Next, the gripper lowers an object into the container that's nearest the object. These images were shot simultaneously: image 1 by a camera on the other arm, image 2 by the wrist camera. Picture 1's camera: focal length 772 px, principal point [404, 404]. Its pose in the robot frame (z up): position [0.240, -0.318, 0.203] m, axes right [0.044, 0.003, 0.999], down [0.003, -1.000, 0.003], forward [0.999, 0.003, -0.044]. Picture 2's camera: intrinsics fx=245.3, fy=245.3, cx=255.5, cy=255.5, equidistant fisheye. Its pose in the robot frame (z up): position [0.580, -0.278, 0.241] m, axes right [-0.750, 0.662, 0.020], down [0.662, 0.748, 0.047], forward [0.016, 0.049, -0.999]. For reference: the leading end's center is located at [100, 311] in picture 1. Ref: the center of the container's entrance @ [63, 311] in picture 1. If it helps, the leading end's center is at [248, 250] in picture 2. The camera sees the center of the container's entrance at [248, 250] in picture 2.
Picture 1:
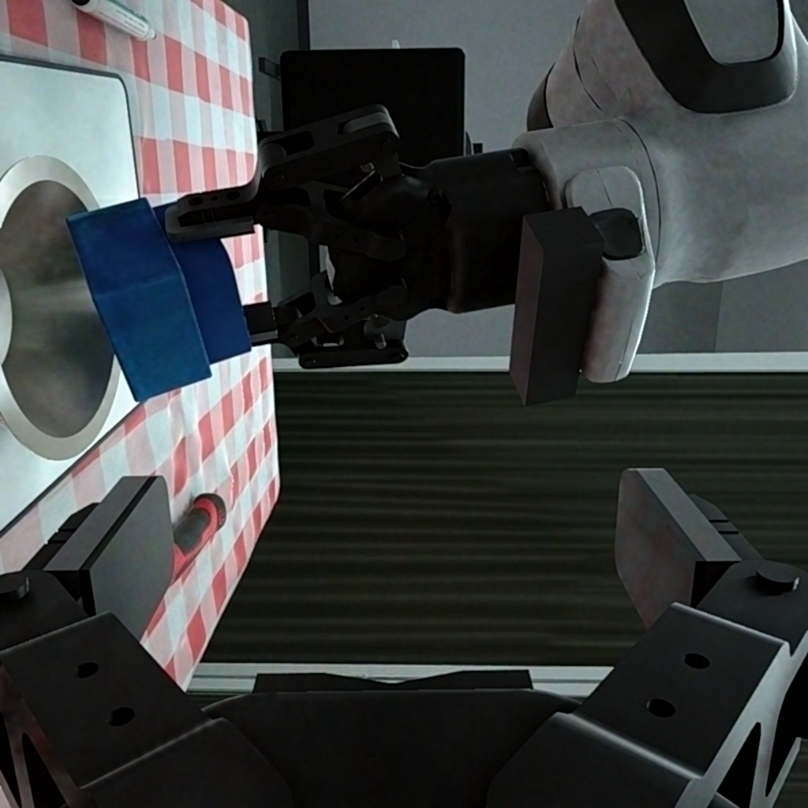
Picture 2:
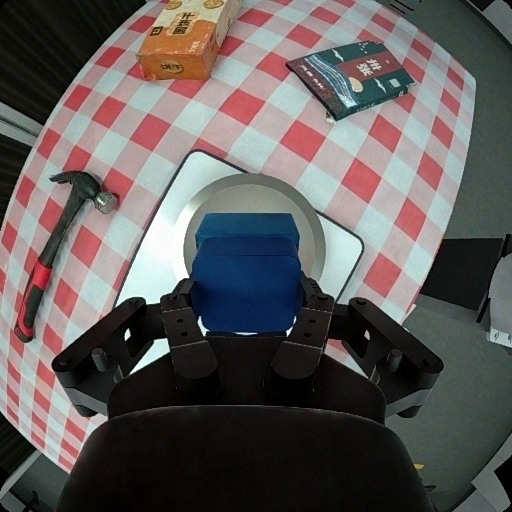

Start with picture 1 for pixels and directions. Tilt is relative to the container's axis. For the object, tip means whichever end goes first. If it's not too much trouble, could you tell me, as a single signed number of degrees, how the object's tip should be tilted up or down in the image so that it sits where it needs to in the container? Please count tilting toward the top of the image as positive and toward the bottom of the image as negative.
+18°
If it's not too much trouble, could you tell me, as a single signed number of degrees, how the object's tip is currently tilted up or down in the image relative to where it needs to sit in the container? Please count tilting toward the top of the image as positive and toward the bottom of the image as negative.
-18°
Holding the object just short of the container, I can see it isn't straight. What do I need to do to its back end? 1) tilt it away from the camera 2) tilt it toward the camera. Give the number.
2
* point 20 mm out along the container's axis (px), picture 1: [106, 311]
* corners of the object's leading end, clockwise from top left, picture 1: [63, 216], [107, 322], [135, 405], [91, 299]
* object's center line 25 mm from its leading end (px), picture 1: [154, 295]
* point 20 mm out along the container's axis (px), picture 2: [248, 251]
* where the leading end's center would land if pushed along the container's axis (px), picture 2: [248, 249]
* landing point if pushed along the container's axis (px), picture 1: [63, 312]
